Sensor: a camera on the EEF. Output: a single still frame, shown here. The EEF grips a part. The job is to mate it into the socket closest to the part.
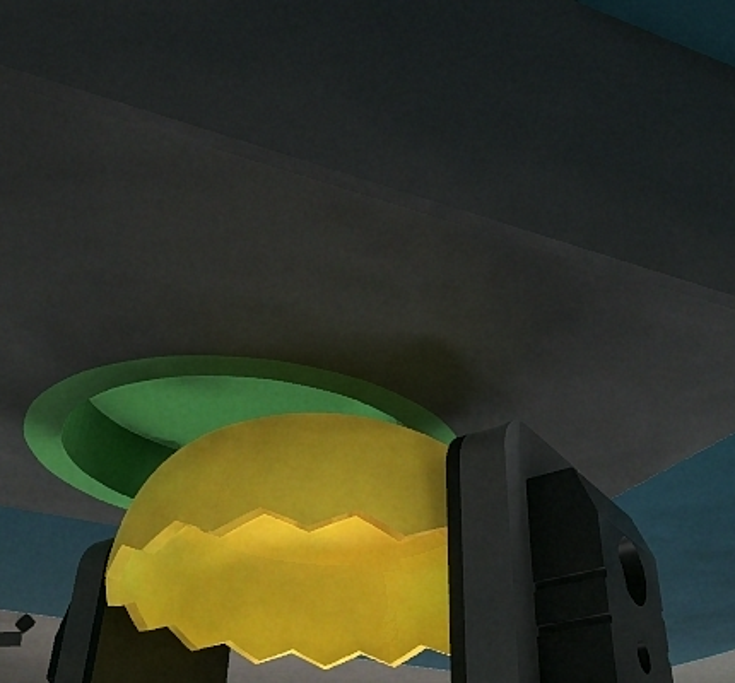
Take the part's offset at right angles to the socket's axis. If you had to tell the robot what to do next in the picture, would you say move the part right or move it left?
I'd say move it left.
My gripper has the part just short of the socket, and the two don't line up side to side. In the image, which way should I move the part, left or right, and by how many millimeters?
Left, 10.2 mm
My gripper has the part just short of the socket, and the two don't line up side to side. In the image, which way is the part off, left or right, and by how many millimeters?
Right, 10.2 mm
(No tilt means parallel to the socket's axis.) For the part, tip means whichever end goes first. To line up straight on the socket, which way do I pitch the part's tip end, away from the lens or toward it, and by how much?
Toward the lens, 3.8°
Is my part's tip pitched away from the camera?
Yes.
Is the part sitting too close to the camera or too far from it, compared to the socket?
Too close
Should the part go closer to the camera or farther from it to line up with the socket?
Farther
